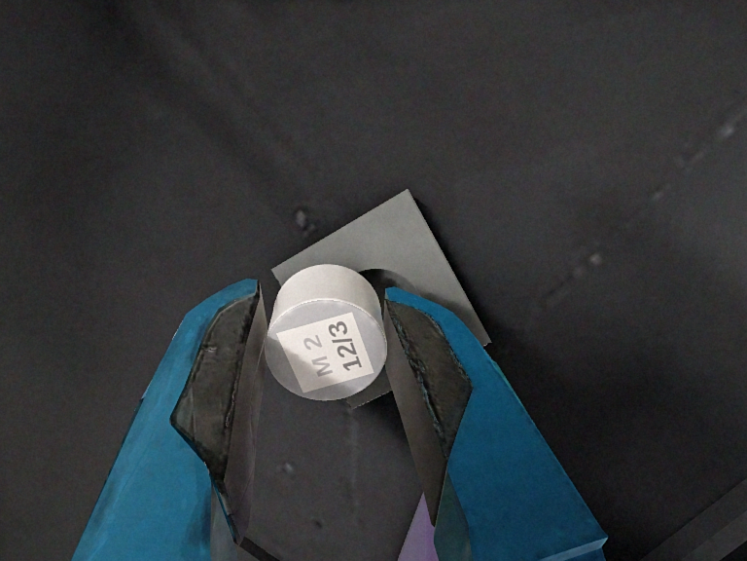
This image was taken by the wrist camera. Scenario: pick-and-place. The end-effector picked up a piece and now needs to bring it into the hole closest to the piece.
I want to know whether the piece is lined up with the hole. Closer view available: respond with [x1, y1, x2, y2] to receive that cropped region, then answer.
[210, 130, 510, 430]
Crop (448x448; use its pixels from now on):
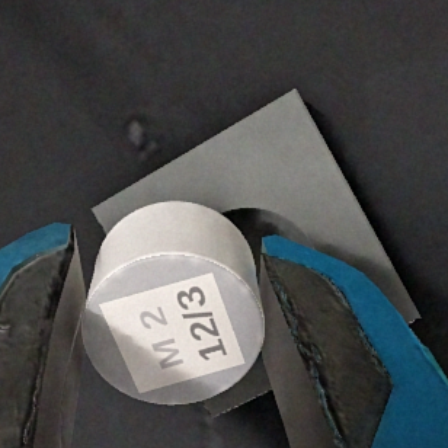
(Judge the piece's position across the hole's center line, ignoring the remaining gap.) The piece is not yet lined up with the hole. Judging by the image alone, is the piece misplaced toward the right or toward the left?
Toward the left
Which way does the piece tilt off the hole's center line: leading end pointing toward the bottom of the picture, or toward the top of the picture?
Up
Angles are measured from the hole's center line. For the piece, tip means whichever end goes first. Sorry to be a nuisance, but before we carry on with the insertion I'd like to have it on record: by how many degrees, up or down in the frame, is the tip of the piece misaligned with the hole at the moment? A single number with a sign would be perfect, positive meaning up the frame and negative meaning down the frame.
+16°
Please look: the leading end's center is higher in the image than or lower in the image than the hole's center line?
Higher
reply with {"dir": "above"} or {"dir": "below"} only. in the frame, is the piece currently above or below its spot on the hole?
{"dir": "above"}
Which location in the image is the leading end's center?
(176,274)
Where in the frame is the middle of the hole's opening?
(248,281)
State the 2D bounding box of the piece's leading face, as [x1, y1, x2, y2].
[96, 201, 254, 340]
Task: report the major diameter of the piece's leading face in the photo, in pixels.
158 px
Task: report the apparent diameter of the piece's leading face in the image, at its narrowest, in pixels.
139 px
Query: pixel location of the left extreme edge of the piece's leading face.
(96,281)
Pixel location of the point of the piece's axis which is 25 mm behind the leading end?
(175,329)
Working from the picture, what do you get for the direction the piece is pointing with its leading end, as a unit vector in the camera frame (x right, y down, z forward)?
[-0.10, -0.40, 0.91]
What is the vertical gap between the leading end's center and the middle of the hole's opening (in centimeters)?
1.91 cm
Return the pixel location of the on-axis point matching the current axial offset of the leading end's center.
(239,299)
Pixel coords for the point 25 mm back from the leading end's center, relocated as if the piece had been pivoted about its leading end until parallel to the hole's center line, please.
(146,299)
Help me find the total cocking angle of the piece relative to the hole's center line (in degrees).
21°
